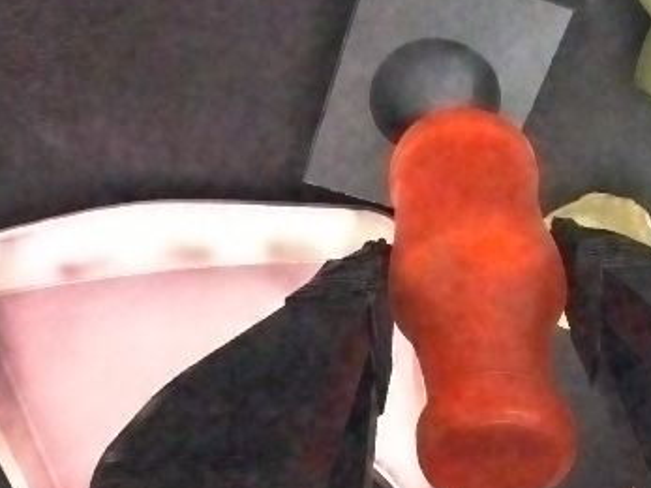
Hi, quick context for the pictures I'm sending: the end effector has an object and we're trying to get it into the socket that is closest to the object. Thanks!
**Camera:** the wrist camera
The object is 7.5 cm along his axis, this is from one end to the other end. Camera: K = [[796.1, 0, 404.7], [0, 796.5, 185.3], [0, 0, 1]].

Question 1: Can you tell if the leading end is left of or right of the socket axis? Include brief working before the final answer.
Leading end at [462, 167], socket at [435, 100]
Gap along the axis ≈ 29.8 mm
Pushed straight in, it lands at [455, 110]
Its miss has a component of 19.4 px right
Scale that way ≈ 4.16 px/mm
Offset = 19.4 / 4.16 = 4.7 mm
So: right

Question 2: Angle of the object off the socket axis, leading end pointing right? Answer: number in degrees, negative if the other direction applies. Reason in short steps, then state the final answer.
Leading end at [462, 167]
50 mm back along its center line: [484, 332]
If it were straight, that would be at [479, 315]
The difference has a component of 3.2 px right
At about 6.49 px/mm, that's 3.2 / 6.49 = 0.5 mm
Its tail end leans asin(0.5 / 50) = 1° that way, so its leading end points left
So: -1

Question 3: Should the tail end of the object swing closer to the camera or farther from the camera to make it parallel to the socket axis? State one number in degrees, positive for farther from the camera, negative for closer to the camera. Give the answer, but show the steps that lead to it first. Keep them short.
Leading end at [462, 167]
50 mm back along its center line: [484, 332]
If it were straight, that would be at [479, 315]
The difference has a component of 17.1 px farther from the camera
At about 5.14 px/mm, that's 17.1 / 5.14 = 3.3 mm
Its tail end leans asin(3.3 / 50) = 4° that way, so its leading end points closer to the camera
So: -4

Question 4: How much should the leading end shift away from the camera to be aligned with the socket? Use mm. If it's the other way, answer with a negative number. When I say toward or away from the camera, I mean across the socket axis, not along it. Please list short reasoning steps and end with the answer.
Leading end at [462, 167], socket at [435, 100]
Gap along the axis ≈ 29.8 mm
Pushed straight in, it lands at [455, 110]
Its miss has a component of 12.5 px farther from the camera
Scale that way ≈ 3.85 px/mm
Offset = 12.5 / 3.85 = 3.2 mm
So: -3.2

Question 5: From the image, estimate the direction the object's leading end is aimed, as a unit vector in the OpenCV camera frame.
[-0.01, -0.53, 0.85]

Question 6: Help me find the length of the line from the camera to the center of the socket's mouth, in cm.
19.2 cm

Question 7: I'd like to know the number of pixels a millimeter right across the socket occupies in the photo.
4.2
